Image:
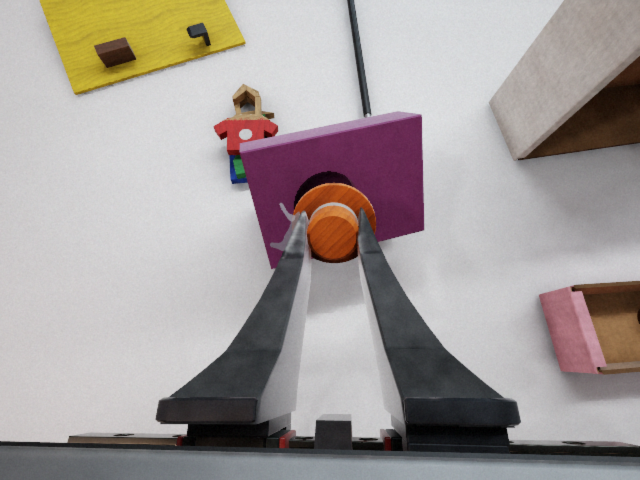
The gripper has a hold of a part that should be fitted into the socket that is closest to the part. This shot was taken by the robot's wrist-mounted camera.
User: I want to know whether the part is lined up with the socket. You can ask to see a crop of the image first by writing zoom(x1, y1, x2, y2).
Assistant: zoom(230, 130, 380, 280)
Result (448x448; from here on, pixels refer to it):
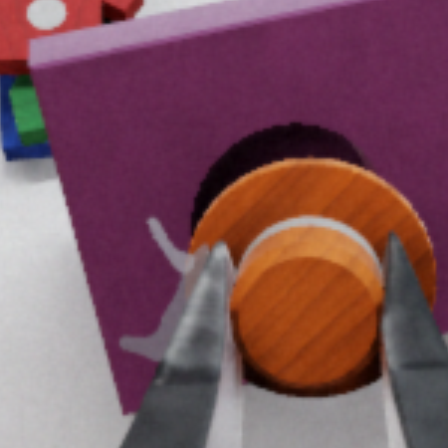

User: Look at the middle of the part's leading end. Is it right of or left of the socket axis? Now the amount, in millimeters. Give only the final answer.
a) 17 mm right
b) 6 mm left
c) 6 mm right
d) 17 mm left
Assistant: b

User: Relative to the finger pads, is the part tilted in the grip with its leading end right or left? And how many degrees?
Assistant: 0 degrees

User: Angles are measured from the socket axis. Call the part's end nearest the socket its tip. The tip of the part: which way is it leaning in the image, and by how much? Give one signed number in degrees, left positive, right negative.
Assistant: -16°

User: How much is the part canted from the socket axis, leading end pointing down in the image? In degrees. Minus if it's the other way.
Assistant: 1

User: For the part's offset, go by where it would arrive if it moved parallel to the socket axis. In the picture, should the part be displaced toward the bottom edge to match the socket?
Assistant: Yes

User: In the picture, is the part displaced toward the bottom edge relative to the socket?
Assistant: No
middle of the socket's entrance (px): [290, 223]
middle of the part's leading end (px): [310, 279]
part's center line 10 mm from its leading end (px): [308, 305]
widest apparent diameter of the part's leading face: 248 px
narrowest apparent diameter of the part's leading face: 231 px
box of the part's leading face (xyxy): [187, 157, 435, 389]
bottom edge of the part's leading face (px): [308, 389]
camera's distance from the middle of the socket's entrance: 18.1 cm
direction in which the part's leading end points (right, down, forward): [0.06, -0.40, 0.92]
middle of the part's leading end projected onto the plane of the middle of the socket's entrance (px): [256, 201]
